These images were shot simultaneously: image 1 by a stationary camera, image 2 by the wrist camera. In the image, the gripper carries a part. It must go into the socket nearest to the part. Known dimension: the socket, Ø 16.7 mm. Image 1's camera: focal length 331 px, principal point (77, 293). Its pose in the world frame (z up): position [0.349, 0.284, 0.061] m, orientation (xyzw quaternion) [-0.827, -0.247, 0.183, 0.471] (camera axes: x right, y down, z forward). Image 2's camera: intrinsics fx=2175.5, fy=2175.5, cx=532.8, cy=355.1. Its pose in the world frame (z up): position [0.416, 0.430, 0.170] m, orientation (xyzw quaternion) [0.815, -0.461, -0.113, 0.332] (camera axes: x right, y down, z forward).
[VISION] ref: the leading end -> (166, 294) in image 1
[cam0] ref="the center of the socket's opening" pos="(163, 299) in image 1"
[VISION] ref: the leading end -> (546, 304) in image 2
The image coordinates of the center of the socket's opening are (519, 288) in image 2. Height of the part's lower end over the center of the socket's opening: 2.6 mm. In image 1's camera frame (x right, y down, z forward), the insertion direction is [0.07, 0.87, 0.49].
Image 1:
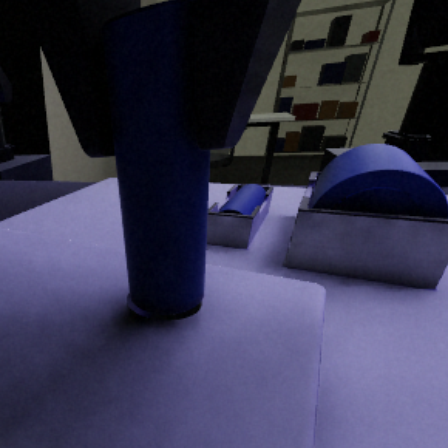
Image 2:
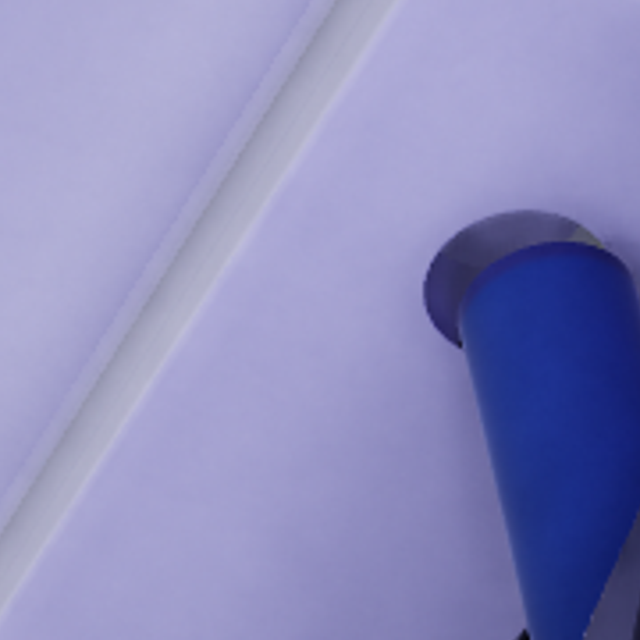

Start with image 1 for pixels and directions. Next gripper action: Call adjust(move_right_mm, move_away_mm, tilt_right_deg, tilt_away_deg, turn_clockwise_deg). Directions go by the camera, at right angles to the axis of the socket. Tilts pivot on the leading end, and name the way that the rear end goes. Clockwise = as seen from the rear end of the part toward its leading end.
adjust(-0.6, 2.0, 5, 5, 0)
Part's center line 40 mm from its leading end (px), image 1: (158, 87)
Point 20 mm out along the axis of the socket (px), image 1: (168, 215)
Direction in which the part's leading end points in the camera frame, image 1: [0.17, 0.83, 0.53]
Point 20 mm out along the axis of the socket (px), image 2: (547, 440)
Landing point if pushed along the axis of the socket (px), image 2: (542, 286)
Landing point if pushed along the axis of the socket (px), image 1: (165, 304)
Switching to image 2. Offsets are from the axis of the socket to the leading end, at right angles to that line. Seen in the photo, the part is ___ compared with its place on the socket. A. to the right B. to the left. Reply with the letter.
A
